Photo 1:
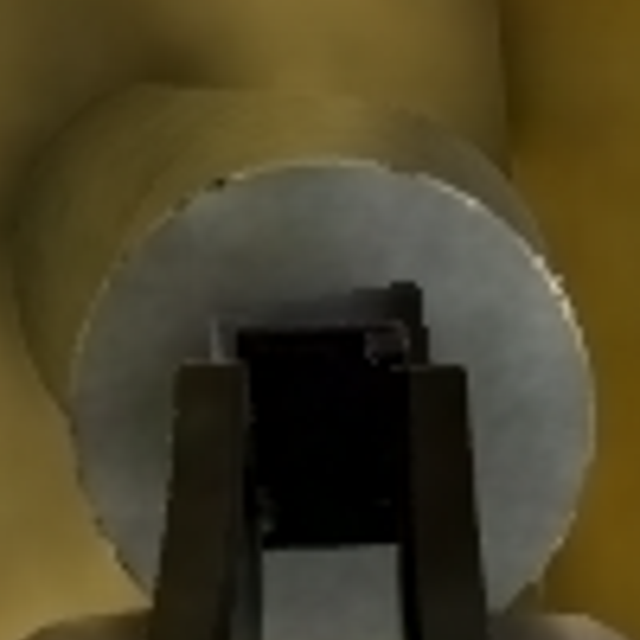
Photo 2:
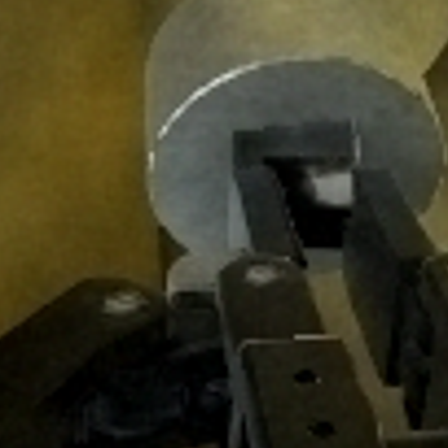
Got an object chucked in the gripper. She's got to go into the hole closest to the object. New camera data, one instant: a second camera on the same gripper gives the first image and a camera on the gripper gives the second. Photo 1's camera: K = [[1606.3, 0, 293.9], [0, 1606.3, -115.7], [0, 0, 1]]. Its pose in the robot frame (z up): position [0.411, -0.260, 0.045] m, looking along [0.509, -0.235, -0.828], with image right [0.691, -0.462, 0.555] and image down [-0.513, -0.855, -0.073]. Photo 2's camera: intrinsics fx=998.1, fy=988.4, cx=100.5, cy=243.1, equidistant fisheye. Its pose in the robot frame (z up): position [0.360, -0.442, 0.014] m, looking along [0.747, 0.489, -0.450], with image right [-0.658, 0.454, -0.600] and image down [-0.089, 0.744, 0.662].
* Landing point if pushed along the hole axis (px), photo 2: (303, 186)
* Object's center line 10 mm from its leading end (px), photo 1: (319, 470)
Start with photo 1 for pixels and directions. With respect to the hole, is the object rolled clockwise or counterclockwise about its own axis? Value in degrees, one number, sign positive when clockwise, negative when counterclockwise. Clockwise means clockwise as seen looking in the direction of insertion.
9
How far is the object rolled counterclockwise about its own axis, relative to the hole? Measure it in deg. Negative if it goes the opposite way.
-9
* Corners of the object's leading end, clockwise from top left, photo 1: (230, 322), (405, 320), (407, 516), (235, 518)
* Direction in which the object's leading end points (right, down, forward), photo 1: [0.01, -0.14, 0.99]
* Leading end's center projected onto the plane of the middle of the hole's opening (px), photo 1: (320, 404)
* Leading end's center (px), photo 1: (319, 420)
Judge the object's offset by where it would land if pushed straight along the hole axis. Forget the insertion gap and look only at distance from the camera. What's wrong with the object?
Too close to the camera.
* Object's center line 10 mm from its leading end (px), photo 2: (312, 238)
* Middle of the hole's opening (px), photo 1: (329, 419)
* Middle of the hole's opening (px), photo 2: (299, 179)
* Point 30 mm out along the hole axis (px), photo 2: (321, 306)
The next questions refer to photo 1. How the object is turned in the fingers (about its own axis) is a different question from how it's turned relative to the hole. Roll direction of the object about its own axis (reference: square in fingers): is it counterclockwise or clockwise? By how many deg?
1° clockwise
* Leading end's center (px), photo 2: (306, 201)
